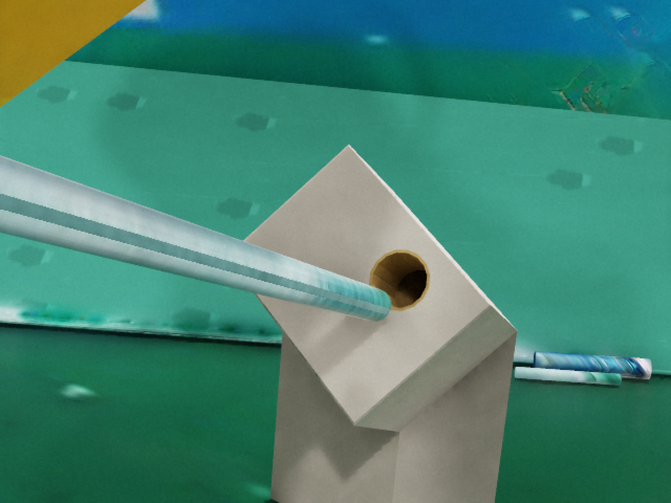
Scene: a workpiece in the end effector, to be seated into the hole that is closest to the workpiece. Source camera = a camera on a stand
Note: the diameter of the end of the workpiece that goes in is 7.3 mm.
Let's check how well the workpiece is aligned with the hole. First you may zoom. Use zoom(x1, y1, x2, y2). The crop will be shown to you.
zoom(280, 150, 490, 360)
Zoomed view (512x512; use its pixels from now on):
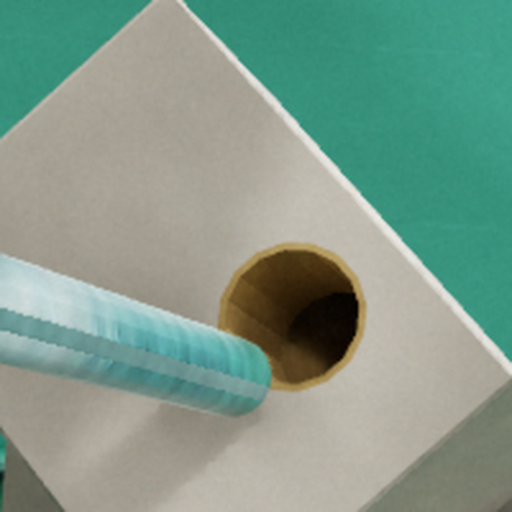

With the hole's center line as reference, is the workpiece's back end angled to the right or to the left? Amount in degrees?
2° left

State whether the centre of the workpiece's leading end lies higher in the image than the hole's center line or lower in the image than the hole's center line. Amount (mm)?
6.2 mm lower

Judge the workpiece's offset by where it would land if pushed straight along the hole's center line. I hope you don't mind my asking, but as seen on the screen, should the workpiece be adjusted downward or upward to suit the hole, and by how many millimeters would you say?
Upward, 6.2 mm

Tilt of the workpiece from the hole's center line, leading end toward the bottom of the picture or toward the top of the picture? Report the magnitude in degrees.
4° up

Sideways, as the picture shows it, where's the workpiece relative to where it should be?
Too far left

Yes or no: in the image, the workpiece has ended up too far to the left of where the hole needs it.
Yes
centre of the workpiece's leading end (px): (233,377)
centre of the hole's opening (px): (291,316)
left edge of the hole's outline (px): (224,320)
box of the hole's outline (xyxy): [225, 250, 358, 383]
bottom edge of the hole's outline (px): (292,385)
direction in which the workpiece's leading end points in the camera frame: [0.35, 0.15, 0.93]

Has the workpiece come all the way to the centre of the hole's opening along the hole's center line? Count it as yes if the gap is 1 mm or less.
no
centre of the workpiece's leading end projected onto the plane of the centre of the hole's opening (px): (244,384)
